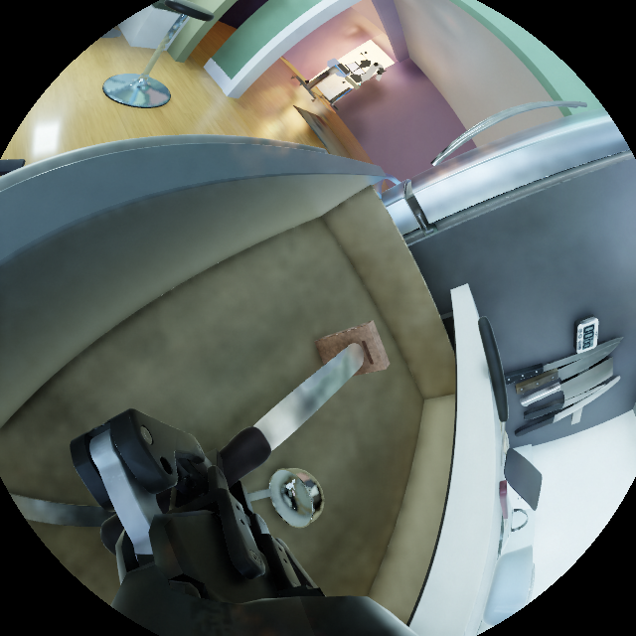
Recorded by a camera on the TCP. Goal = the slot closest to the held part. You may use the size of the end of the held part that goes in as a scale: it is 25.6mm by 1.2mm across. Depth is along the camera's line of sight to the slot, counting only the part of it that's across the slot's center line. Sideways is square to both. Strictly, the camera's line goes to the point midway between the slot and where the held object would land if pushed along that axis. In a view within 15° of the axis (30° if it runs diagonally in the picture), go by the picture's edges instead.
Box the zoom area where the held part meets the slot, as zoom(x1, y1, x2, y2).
zoom(290, 310, 390, 410)
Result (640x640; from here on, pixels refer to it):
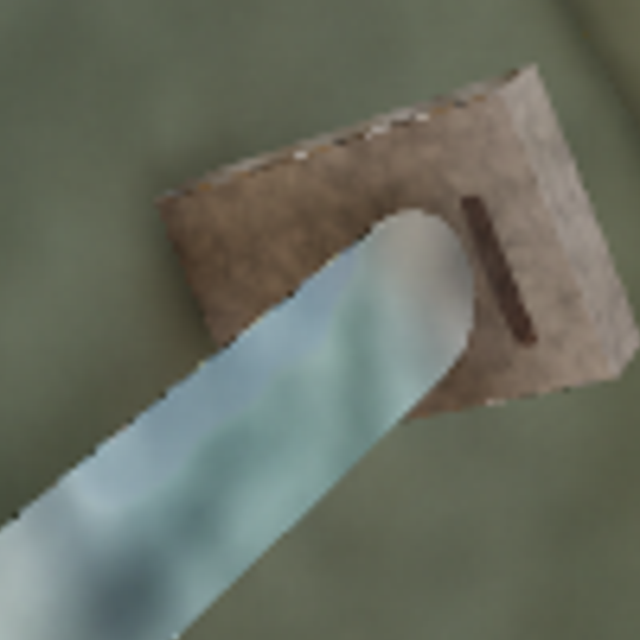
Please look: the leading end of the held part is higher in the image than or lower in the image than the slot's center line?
higher
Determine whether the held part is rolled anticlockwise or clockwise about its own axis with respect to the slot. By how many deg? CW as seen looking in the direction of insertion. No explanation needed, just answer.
0°
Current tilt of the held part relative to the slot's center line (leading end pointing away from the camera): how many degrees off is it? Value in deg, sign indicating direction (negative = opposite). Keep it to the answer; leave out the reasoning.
-6
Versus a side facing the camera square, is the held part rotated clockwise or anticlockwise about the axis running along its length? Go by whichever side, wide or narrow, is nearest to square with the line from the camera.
clockwise
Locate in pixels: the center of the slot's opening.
[498, 272]
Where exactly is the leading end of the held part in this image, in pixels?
[463, 252]
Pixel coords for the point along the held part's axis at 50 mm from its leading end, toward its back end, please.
[310, 391]
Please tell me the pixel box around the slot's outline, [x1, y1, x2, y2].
[459, 195, 538, 346]
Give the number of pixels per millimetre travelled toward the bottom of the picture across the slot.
5.7
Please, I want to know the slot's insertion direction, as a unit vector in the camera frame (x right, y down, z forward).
[0.54, -0.26, 0.80]
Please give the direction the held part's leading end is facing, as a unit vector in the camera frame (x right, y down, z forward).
[0.59, -0.33, 0.74]
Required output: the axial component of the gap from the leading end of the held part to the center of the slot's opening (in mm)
1 mm
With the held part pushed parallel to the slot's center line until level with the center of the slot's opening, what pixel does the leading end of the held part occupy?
[465, 249]
